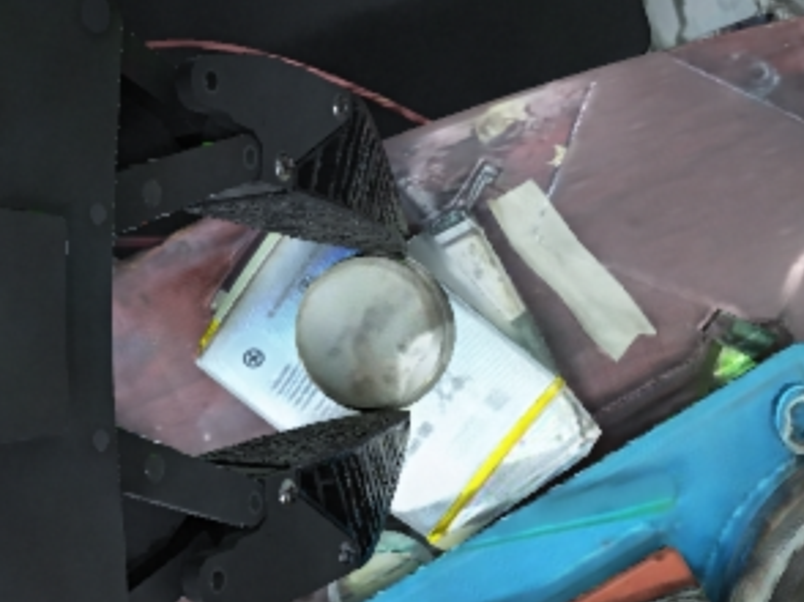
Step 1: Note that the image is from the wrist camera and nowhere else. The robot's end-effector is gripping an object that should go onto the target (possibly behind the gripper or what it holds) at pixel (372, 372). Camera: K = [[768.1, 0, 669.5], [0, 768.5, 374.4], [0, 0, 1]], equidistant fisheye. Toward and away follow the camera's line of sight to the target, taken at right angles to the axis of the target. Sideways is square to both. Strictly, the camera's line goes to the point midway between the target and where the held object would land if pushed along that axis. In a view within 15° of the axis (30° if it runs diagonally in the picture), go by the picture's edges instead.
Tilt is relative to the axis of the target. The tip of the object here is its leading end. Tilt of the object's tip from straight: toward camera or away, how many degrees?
Away, 12°
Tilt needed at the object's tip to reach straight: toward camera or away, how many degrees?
Toward, 12°
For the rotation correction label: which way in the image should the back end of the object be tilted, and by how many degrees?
Right, 6°
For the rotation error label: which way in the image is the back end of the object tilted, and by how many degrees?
Left, 6°
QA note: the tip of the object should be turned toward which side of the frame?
Left
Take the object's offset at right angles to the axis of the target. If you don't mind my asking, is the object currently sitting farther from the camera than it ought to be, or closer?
closer
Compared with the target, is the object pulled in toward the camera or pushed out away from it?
Pulled in
